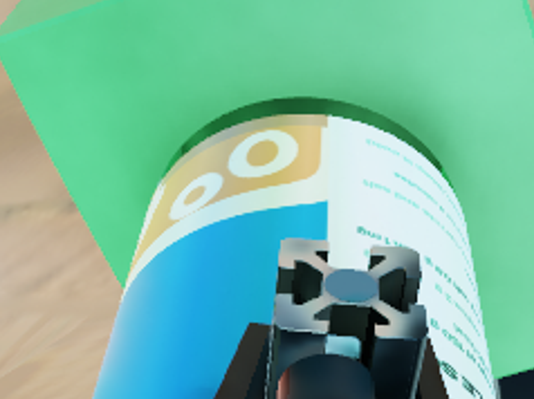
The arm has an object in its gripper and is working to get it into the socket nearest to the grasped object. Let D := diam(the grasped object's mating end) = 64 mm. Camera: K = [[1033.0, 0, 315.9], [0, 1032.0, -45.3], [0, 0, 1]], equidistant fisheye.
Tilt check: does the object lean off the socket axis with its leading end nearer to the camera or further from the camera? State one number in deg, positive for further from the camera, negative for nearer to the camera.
0
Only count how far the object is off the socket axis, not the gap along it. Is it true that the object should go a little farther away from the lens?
Yes
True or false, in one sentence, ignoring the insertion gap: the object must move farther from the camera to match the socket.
True, it must move farther from the camera.
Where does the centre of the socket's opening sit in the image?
(305, 233)
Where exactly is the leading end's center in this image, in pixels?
(305, 254)
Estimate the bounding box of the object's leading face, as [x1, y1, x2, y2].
[145, 112, 467, 372]
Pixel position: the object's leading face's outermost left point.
(144, 240)
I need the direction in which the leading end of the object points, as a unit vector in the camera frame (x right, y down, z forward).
[0.02, -0.33, 0.94]
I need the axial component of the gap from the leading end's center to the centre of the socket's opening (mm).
13 mm
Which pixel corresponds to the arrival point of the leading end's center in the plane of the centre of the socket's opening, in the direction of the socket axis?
(308, 216)
